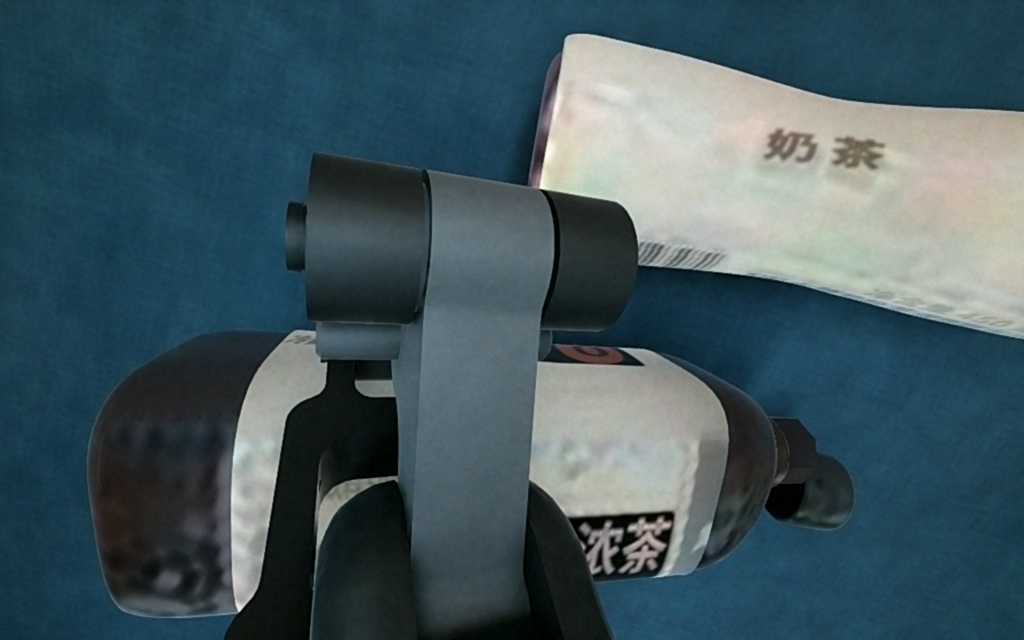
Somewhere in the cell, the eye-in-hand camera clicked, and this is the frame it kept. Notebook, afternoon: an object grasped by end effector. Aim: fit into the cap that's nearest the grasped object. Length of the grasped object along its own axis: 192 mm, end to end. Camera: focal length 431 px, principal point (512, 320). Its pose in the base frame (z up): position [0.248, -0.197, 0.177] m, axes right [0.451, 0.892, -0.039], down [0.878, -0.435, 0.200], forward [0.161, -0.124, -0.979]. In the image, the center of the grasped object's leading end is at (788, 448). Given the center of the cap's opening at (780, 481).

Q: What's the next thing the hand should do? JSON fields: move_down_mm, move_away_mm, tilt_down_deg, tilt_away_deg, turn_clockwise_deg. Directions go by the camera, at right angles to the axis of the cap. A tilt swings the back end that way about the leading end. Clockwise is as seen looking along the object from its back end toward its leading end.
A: {"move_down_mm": 12.0, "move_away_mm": 9.5, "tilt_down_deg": -11, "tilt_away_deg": 12, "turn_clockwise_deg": 0}

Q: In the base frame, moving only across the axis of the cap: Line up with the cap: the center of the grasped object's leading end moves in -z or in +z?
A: -z

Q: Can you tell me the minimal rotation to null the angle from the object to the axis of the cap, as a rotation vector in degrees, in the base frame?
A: [12, -9, -5]

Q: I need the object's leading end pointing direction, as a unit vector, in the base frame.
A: [0.53, 0.81, -0.26]
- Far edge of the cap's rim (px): (760, 476)
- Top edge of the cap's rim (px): (783, 447)
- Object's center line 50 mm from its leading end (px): (662, 449)
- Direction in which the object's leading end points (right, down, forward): [0.97, 0.06, 0.24]
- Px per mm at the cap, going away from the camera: 1.8
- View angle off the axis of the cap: 55.9°
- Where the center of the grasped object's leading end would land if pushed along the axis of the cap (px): (801, 451)
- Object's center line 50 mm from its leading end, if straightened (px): (650, 418)
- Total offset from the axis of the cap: 15 mm
